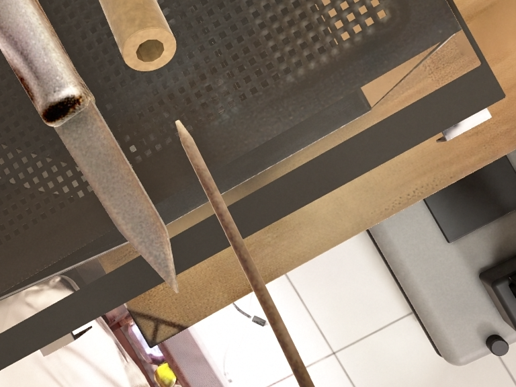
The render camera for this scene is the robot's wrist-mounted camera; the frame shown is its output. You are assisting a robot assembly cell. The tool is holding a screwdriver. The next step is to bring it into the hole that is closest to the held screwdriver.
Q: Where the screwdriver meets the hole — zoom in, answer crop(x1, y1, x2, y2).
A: crop(60, 20, 260, 220)
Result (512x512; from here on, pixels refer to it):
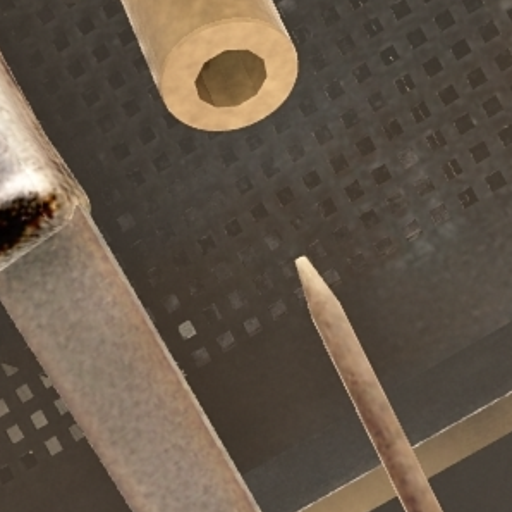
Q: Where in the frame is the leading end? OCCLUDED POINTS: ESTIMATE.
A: [300, 259]
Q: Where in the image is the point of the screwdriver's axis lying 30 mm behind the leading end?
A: [396, 457]
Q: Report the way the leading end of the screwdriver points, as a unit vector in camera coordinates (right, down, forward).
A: [-0.45, -0.87, 0.21]
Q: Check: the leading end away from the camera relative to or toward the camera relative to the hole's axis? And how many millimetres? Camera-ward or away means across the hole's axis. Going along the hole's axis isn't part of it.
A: away, 7.7 mm
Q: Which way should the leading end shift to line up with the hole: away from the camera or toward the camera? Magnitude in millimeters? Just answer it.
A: toward, 7.7 mm
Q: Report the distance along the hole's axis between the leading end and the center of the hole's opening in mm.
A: 25.6 mm
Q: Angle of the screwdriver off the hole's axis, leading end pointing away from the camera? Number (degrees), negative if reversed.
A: -9
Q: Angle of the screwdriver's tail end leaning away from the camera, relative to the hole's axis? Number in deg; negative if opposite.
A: +9
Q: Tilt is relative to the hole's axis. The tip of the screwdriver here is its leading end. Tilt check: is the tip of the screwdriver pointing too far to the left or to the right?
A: left
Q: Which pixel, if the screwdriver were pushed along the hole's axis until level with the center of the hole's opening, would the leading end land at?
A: [238, 120]
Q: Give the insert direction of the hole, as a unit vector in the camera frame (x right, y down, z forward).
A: [-0.41, -0.83, 0.37]
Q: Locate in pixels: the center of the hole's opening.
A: [231, 79]
